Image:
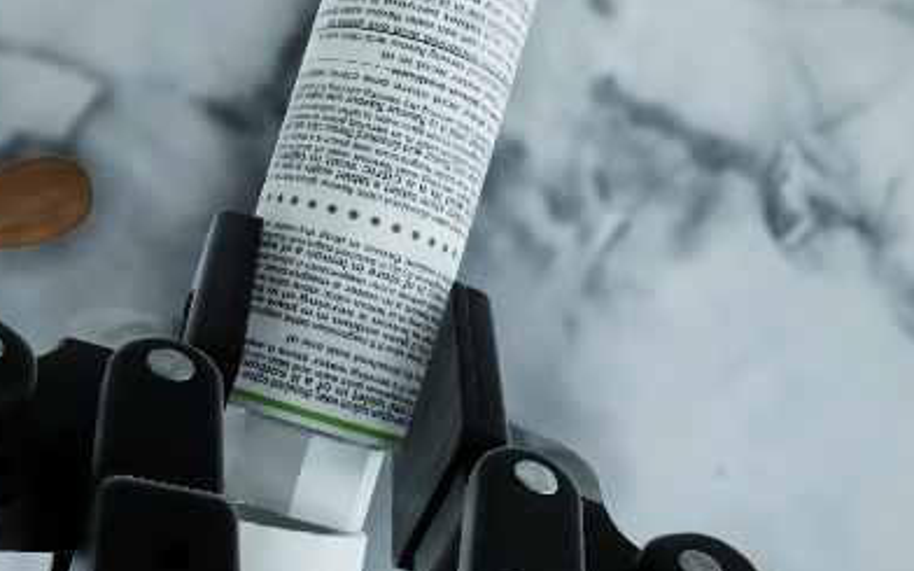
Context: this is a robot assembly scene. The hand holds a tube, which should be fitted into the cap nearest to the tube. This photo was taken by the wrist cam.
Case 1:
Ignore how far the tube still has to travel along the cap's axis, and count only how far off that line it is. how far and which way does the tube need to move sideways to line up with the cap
1.8 mm left

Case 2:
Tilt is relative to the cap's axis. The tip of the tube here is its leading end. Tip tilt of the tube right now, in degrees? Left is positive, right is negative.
+6°
